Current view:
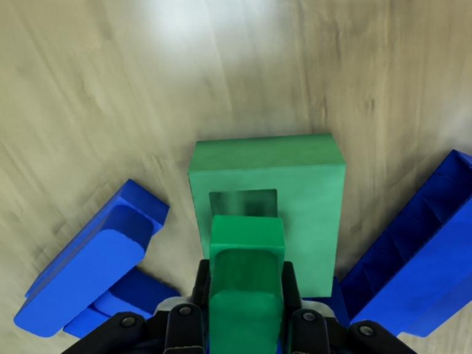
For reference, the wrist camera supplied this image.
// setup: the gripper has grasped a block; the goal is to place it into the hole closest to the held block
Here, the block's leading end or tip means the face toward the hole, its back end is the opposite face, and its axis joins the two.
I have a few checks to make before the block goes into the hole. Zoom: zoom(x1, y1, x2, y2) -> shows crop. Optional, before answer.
zoom(120, 104, 370, 354)
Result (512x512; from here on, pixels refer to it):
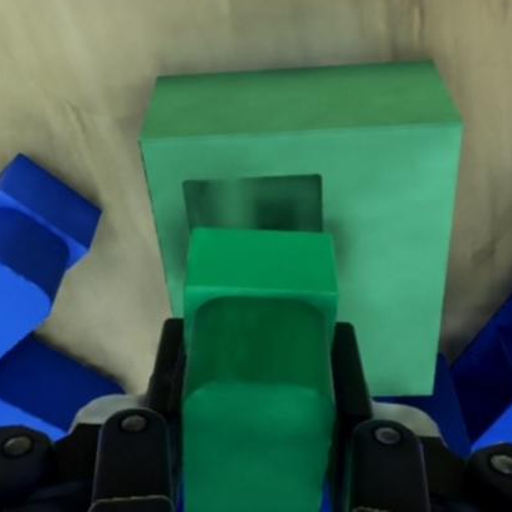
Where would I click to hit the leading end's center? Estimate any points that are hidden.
[255, 328]
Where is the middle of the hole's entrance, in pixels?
[260, 277]
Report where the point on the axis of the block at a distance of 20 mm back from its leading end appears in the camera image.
[254, 397]
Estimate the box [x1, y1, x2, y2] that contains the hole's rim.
[181, 173, 325, 362]
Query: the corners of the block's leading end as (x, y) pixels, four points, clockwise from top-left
[191, 226], [332, 232], [308, 412], [193, 406]
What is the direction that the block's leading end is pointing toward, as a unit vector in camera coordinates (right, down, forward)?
[0.03, -0.54, 0.84]
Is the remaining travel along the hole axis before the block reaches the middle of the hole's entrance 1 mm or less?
no
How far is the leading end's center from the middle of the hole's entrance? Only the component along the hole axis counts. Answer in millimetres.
16.1 mm
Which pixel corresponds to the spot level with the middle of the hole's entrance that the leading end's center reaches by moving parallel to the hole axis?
[256, 282]
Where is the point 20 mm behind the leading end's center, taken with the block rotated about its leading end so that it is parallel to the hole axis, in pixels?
[254, 398]
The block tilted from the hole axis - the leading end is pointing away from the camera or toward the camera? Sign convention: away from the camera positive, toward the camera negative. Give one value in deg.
0
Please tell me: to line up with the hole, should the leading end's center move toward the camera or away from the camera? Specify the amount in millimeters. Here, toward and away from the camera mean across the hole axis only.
1.7 mm toward
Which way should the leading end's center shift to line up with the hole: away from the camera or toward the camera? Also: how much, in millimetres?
1.7 mm toward
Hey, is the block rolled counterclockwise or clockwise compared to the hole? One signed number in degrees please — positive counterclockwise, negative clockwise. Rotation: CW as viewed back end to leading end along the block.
-6
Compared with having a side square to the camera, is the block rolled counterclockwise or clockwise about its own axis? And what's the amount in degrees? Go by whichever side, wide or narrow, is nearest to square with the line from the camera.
2° clockwise
